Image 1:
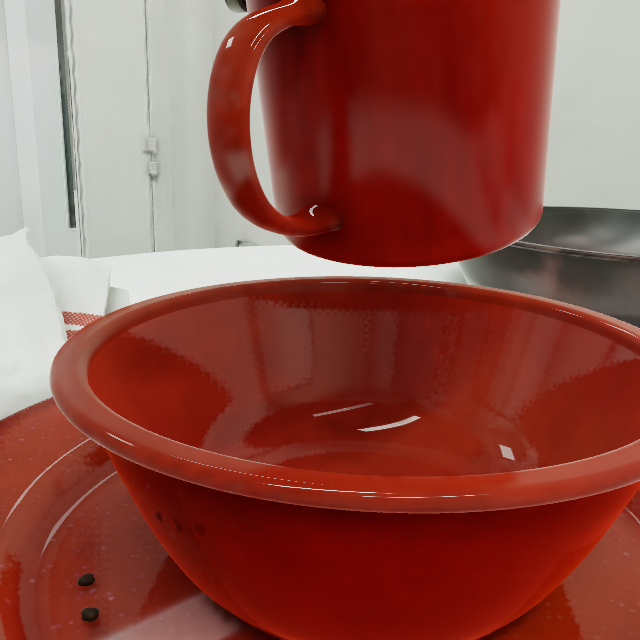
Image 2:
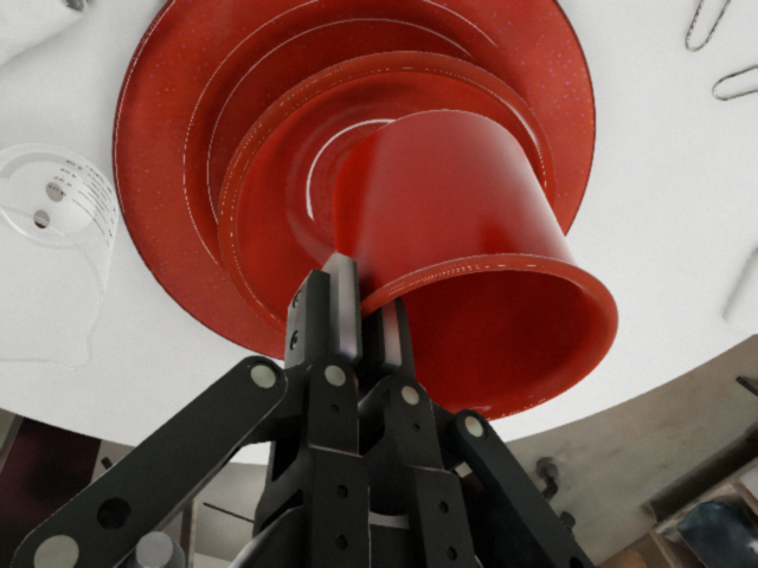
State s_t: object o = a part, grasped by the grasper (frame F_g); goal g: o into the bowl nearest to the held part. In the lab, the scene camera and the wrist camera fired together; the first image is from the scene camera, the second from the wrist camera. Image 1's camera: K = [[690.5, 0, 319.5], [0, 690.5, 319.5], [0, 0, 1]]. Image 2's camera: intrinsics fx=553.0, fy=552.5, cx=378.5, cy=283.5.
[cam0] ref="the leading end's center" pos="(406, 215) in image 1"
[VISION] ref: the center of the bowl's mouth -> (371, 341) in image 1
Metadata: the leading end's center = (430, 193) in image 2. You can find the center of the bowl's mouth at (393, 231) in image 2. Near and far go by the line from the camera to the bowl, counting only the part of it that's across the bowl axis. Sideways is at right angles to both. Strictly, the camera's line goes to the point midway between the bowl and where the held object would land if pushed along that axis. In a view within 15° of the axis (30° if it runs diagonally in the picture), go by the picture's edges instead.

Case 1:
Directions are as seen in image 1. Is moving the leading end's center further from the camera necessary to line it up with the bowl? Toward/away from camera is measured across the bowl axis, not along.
No
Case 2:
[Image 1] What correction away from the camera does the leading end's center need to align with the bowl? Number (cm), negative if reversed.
-3.42
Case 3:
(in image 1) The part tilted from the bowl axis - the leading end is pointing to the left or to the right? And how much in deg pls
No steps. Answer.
Right, 5.2°
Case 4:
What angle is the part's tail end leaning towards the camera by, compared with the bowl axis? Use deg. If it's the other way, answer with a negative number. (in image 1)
13.8
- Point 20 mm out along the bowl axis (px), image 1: (375, 270)
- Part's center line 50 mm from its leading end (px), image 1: (401, 43)
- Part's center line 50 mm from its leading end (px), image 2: (452, 285)
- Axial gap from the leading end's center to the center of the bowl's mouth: 3.05 cm
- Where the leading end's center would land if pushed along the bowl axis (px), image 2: (412, 164)
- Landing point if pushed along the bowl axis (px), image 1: (400, 311)
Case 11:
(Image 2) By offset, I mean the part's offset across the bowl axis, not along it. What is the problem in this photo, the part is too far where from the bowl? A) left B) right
B
